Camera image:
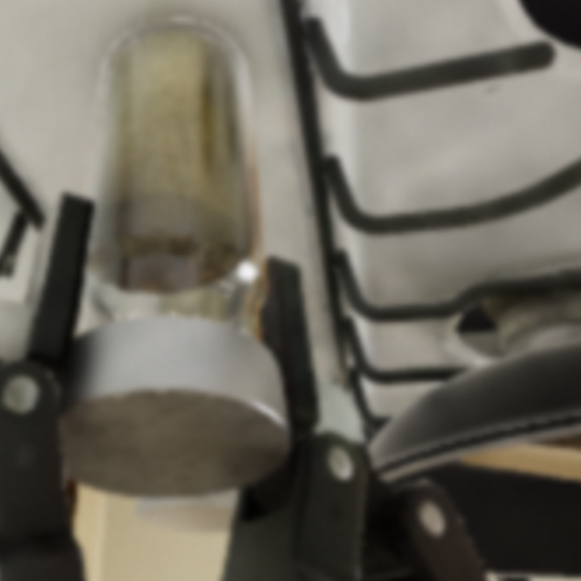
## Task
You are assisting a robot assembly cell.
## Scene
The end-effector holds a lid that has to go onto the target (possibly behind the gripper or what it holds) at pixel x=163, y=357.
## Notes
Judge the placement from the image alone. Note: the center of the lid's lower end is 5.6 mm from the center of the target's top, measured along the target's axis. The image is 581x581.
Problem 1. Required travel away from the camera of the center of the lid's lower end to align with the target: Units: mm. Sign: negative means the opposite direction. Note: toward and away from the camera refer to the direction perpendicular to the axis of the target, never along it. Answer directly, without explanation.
+1.8

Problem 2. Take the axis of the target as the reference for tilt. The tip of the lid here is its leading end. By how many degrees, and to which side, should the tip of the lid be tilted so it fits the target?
3° to the right

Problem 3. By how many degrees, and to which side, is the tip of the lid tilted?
3° to the left

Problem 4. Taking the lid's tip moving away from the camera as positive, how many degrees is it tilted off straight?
6°
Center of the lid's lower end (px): (163, 380)
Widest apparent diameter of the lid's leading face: 232 px
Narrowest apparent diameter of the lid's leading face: 120 px
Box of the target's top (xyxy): [69, 309, 261, 395]
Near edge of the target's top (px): (165, 309)
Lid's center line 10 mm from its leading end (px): (163, 431)
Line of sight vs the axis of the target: 65 degrees
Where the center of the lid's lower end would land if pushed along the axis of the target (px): (164, 353)
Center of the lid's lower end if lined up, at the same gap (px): (162, 384)
